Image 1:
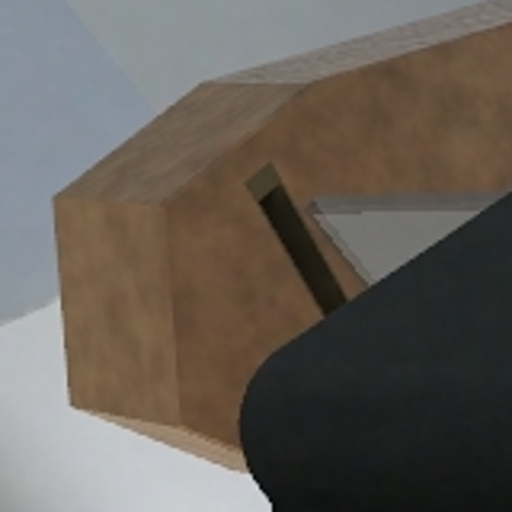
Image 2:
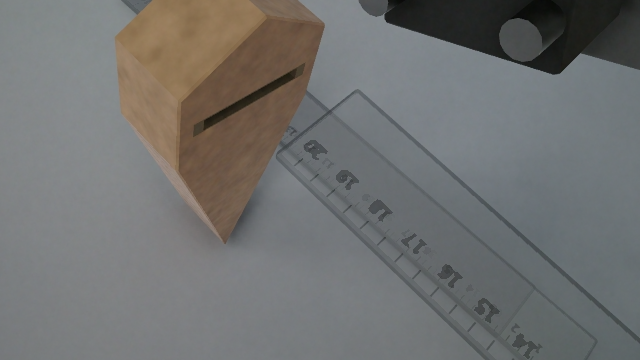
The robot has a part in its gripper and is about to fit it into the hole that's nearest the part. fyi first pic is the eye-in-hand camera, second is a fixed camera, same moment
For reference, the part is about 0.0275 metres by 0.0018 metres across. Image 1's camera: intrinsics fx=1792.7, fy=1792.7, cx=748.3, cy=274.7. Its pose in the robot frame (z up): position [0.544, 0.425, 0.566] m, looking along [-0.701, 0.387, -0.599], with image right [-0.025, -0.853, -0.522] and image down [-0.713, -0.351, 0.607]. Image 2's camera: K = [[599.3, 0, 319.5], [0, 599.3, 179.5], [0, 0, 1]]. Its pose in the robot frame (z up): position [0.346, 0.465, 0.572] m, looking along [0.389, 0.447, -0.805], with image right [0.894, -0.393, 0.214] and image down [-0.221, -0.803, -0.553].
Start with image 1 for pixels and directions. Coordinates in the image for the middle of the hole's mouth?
x=326, y=291
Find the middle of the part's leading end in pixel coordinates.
x=374, y=290
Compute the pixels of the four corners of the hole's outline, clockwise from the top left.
x=258, y=201, x=280, y=182, x=389, y=374, x=370, y=393
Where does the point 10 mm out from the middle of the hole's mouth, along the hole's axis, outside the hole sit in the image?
x=380, y=297
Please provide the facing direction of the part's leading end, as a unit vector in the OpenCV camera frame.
[-0.79, -0.01, 0.61]
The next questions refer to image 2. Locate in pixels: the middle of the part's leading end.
x=317, y=121
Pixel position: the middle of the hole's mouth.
x=252, y=97
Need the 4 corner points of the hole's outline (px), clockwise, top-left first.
x=204, y=120, x=297, y=67, x=294, y=78, x=203, y=130
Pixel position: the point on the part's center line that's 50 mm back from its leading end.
x=483, y=274
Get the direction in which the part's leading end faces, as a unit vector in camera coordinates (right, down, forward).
[-0.71, -0.67, 0.21]
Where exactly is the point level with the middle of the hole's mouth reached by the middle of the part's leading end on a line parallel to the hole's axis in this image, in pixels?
x=269, y=77
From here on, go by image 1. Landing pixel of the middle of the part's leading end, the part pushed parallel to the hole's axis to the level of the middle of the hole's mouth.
x=283, y=280
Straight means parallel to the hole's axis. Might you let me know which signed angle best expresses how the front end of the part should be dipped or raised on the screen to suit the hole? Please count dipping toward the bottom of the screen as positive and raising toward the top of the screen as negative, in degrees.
-4°
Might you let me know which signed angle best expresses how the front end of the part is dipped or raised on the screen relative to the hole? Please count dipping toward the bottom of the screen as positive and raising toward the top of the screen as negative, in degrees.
+4°
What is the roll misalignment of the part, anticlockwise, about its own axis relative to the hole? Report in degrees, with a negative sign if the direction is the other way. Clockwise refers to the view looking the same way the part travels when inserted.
8
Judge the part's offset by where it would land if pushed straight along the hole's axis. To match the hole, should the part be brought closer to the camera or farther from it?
Farther
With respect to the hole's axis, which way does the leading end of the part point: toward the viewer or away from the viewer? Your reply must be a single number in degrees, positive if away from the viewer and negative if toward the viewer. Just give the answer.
0
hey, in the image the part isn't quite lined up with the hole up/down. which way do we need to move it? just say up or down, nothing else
down
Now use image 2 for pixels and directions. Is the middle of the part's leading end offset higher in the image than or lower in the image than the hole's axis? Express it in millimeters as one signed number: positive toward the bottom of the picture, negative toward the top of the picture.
-6.5
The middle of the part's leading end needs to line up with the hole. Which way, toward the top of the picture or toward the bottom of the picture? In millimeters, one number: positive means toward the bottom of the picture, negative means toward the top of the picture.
6.5
